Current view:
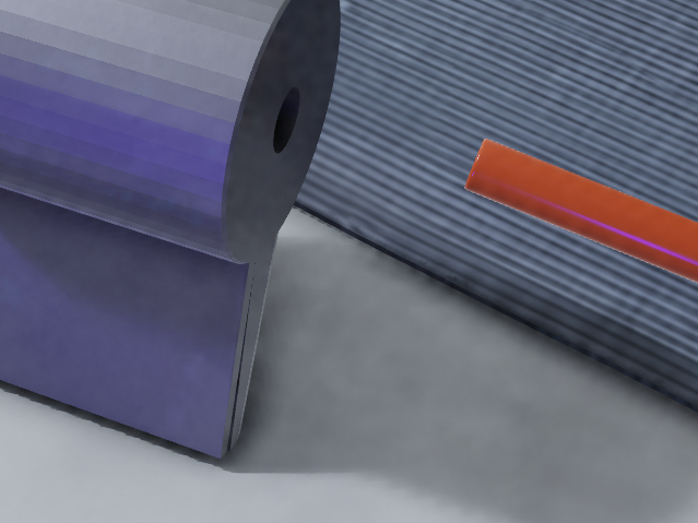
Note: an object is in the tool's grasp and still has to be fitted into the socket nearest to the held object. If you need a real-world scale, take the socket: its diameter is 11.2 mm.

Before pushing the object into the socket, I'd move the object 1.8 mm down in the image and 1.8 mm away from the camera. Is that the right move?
No. Swing the object's tail end 5° up in the image and 7° toward the camera, pivoting on its leading end. Then make that move, and guide it straight in.
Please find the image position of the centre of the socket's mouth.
[286, 120]
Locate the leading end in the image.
[474, 163]
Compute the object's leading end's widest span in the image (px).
55 px
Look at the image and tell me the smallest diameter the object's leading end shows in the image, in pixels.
1 px
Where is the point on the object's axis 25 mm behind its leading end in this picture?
[626, 224]
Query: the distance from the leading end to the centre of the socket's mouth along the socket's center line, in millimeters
31.4 mm
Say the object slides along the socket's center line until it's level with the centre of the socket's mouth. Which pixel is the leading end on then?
[286, 108]
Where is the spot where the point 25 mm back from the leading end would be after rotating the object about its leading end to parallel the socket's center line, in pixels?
[632, 209]
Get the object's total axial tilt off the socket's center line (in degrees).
9°
